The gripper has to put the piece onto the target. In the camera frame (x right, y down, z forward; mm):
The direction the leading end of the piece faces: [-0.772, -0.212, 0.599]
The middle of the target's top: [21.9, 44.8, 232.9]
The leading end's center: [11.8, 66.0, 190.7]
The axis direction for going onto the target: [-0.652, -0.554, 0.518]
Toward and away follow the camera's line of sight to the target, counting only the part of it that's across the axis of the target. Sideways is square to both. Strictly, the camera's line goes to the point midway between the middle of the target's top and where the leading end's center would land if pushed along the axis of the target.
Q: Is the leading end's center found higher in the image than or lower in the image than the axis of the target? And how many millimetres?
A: Lower, 27.3 mm
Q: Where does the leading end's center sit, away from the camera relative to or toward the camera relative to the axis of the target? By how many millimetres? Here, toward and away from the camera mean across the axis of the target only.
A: Toward, 29.2 mm
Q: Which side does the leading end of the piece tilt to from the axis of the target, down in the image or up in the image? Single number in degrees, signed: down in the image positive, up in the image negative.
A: 18
